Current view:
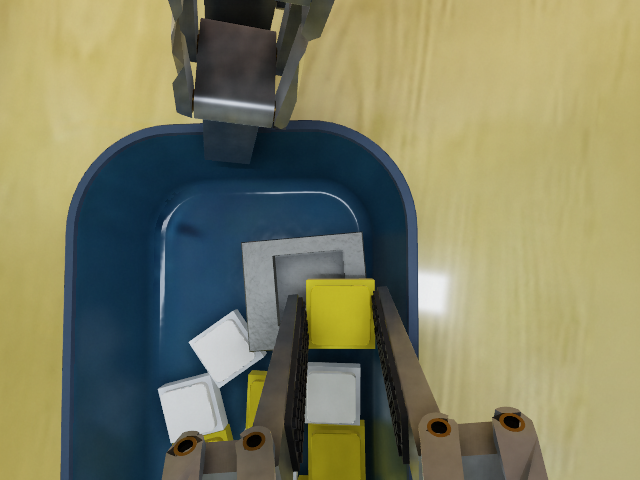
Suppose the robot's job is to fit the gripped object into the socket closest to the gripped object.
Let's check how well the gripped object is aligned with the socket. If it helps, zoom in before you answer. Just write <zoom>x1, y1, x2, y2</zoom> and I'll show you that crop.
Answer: <zoom>180, 160, 440, 420</zoom>
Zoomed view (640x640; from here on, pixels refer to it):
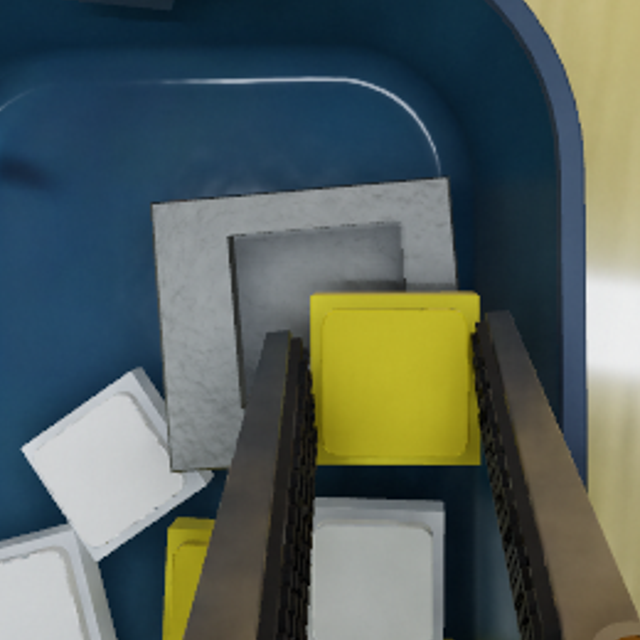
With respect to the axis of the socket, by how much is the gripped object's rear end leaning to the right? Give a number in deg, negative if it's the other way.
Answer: 0
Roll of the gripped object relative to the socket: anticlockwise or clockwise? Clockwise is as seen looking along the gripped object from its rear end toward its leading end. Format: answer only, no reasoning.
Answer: clockwise
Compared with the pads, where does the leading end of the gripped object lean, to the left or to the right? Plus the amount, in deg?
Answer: 0 degrees
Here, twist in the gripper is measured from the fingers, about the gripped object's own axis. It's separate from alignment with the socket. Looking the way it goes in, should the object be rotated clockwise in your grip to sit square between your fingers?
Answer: No
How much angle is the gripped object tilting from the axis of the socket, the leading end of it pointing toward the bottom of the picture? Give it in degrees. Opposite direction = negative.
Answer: -1
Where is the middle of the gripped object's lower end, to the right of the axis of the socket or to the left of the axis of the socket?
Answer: right
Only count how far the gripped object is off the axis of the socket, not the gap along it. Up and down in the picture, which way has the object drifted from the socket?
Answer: Down
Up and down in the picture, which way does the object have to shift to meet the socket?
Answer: Up
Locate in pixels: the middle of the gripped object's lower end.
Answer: (394, 372)
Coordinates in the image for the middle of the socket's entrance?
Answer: (320, 314)
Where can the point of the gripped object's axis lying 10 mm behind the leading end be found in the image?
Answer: (394, 380)
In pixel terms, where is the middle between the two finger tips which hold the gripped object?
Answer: (393, 377)
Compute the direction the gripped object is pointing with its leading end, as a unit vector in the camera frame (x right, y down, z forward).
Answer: [0.05, 0.04, 1.00]
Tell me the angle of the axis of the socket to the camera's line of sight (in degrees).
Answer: 6
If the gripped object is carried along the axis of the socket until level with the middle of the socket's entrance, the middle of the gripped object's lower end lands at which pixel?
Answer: (395, 364)
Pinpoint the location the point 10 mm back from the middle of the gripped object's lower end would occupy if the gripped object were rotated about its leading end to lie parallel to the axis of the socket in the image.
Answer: (394, 379)
